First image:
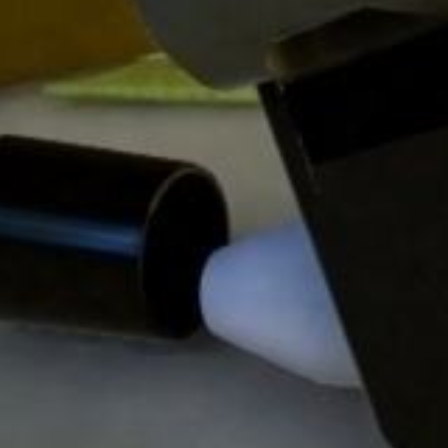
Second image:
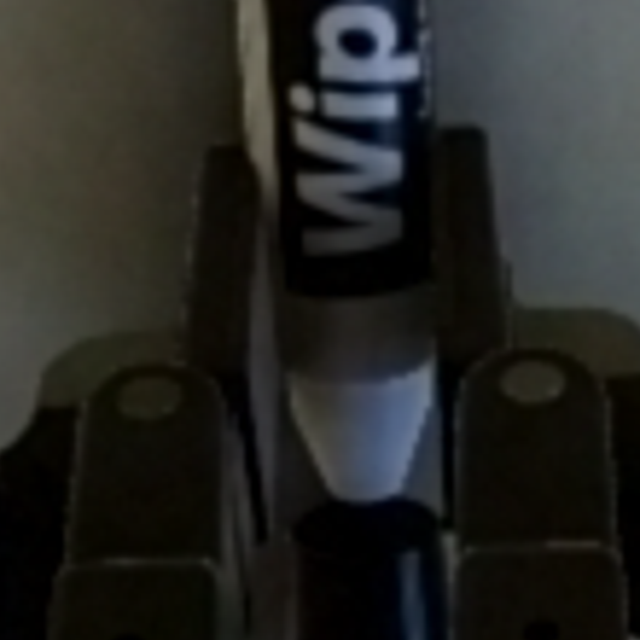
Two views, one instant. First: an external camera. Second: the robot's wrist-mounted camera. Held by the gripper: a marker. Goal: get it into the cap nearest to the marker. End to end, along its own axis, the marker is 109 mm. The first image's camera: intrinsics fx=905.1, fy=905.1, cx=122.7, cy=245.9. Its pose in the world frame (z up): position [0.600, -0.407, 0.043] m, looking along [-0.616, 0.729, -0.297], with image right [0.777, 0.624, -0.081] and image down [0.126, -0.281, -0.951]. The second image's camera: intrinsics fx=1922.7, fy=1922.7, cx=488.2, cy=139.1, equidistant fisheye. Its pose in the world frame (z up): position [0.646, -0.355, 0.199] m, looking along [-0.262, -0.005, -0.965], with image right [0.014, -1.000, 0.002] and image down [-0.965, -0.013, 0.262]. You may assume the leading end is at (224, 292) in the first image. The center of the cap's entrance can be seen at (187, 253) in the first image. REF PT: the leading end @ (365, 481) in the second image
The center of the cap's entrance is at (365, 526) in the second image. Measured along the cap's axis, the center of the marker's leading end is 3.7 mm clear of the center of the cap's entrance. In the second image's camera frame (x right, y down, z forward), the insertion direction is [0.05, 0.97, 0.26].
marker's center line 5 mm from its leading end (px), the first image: (274, 294)
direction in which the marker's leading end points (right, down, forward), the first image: [-0.79, 0.00, 0.62]
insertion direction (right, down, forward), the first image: [-0.81, -0.11, 0.57]
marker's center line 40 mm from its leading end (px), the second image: (343, 132)
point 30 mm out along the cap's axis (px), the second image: (345, 257)
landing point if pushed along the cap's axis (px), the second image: (368, 513)
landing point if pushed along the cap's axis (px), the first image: (189, 286)
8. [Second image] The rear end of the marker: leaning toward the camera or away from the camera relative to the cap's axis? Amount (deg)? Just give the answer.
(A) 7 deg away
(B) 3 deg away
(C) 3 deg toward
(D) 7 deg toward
D
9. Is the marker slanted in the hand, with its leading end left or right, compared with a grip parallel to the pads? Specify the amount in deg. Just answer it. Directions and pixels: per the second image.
0 deg
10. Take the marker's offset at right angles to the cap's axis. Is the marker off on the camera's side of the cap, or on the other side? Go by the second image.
the other side
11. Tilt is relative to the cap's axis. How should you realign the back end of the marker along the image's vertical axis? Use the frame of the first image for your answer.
Tilt it down
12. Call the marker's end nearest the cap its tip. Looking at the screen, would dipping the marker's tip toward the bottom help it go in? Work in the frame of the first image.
No
